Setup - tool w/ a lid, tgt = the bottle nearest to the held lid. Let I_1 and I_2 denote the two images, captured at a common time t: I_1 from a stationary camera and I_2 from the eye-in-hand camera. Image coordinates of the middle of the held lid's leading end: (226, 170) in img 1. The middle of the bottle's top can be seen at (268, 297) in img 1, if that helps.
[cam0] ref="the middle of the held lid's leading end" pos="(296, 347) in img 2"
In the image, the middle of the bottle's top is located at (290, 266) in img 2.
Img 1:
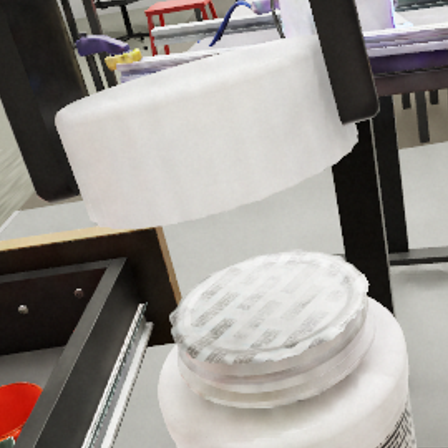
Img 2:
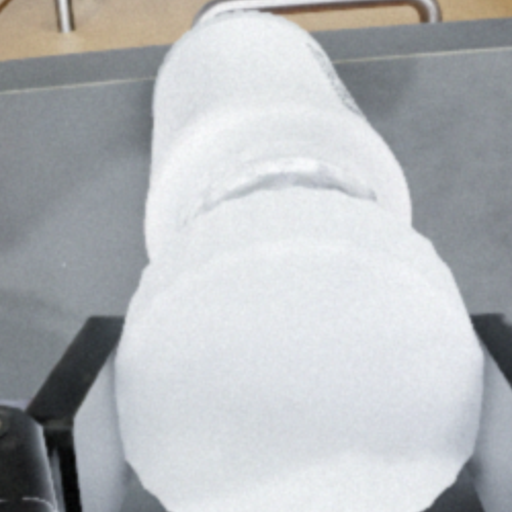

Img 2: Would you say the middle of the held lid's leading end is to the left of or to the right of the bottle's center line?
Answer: Left
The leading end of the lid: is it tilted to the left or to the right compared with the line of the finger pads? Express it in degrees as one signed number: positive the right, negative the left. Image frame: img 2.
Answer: -1.1
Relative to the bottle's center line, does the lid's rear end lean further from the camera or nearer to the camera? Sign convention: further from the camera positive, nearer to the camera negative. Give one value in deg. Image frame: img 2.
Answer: -7.1
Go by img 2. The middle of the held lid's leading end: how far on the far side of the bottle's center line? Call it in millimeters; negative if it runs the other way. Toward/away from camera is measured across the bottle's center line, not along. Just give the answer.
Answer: -2.1
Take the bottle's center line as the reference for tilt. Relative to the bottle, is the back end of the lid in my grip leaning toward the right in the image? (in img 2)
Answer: No
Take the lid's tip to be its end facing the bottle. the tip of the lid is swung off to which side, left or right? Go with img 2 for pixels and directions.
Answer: right
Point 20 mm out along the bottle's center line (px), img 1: (248, 210)
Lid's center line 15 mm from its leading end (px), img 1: (201, 94)
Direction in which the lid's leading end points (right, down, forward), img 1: [0.25, 0.92, 0.31]
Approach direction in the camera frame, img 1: [0.15, 0.90, 0.42]
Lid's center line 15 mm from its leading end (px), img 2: (299, 400)
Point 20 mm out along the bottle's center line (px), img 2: (306, 326)
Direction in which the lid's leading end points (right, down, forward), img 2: [0.00, -0.25, 0.97]
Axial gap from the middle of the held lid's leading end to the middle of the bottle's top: 28.0 mm
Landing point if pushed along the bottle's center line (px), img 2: (275, 259)
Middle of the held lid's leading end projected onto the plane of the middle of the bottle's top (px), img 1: (256, 294)
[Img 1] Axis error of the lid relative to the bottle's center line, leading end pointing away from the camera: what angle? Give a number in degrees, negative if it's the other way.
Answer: -7.1
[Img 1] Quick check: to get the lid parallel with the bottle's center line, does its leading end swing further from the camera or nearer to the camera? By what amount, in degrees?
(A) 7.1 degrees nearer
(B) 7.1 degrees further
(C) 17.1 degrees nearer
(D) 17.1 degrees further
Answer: B
